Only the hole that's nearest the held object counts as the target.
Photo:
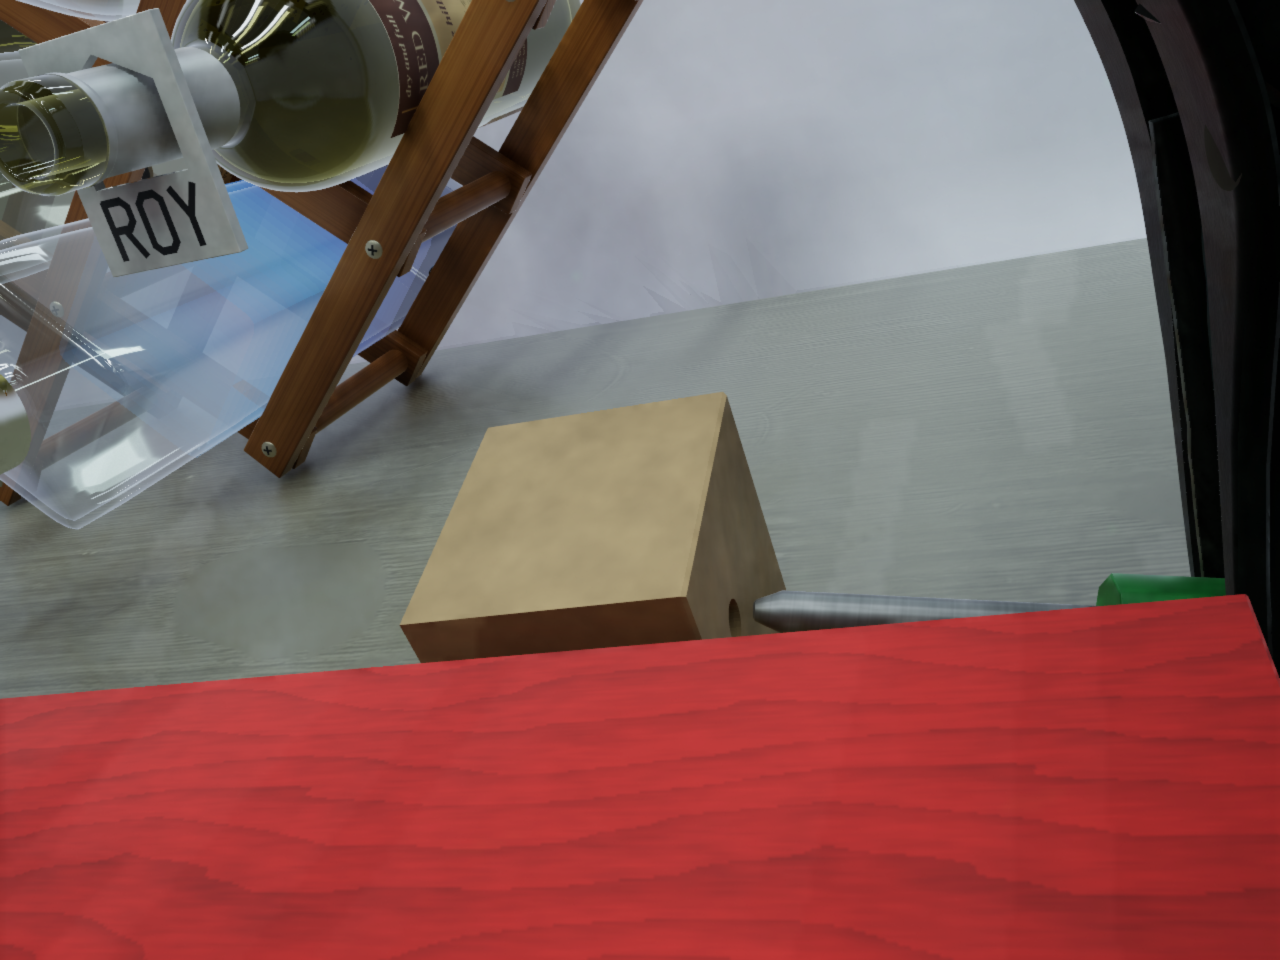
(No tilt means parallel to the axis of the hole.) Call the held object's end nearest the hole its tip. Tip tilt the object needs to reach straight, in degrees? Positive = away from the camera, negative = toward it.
+13°
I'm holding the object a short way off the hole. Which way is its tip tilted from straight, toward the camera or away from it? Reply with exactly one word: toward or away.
toward
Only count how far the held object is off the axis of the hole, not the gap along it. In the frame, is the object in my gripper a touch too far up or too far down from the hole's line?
up
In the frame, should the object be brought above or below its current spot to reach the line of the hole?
Below
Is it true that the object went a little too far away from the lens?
Yes
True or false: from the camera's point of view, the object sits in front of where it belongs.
False
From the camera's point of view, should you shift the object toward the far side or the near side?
The near side
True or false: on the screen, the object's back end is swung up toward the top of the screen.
False
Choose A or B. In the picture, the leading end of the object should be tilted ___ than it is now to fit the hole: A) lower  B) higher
A
